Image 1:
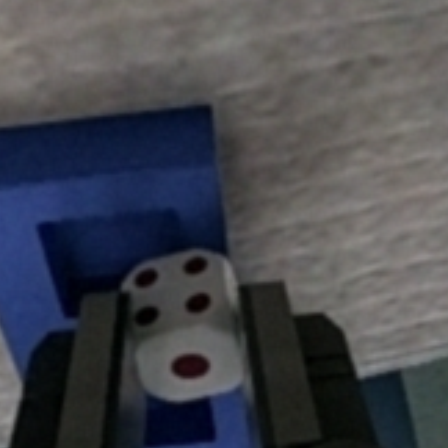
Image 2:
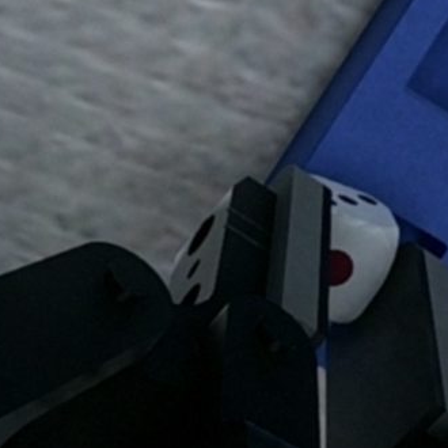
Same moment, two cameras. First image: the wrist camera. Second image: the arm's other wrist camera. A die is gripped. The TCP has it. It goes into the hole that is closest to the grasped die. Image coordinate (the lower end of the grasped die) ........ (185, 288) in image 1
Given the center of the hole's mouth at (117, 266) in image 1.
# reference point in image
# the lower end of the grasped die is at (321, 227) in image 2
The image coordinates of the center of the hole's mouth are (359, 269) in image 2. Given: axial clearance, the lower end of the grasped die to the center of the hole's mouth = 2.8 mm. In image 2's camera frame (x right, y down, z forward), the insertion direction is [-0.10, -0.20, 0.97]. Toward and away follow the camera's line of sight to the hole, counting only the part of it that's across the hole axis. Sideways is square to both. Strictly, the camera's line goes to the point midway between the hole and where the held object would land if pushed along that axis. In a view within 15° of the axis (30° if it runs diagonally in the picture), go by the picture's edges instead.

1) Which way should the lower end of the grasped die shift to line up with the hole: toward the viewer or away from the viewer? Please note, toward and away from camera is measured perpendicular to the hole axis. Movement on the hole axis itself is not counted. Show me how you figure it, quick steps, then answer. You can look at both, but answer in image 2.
Image 2: leading end at (321, 227), hole at (359, 269)
Image 1: leading end at (185, 288), hole at (117, 266)
Let g be the gap along the axis, d the offset away from image 2's camera, and s the offset to the right in image 2
s ≈ -3.4 mm
In image 2 it looks -8.2 mm out along the axis: 0.42 g + 0.91 d + 0.02 s = -8.2
In image 1 it looks 3.0 mm out along the axis: 0.7 g - 0.31 d + 0.64 s = 3.0
Solving: g = 2.9 mm, d = -10.3 mm
=> away
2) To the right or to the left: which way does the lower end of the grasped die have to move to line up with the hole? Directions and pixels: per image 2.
right
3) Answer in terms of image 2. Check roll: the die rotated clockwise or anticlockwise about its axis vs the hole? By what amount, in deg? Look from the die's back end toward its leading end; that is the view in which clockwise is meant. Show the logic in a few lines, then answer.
Across its leading end, its midline runs from (274, 211) to (367, 244)
Matched to the hole, that would run from (278, 203) to (362, 251)
So it's rolled about 10° anticlockwise
=> anticlockwise, 10°
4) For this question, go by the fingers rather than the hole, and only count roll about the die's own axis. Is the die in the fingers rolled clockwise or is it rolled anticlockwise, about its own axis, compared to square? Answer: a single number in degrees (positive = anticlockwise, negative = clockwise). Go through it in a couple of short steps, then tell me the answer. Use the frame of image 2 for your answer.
Across its leading end, its midline runs from (274, 211) to (367, 244)
Square in the fingers, that would run from (280, 201) to (361, 253)
So it's rolled about 13° anticlockwise
=> 13
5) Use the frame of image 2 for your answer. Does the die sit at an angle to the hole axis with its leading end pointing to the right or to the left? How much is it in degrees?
right, 1°
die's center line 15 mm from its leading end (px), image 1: (190, 361)
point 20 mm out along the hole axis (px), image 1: (114, 365)
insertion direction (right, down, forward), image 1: [-0.08, -0.63, 0.77]
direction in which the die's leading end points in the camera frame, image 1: [-0.09, -0.62, 0.78]
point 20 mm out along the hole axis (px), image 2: (382, 323)
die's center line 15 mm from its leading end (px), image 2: (333, 265)
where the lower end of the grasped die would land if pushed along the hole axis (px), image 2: (318, 221)
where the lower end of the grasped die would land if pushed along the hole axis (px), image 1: (184, 275)
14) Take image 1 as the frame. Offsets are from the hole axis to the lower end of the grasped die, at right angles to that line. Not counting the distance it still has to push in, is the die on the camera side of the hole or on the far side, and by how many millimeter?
On the far side, 2.0 mm.
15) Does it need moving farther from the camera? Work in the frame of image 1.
No.
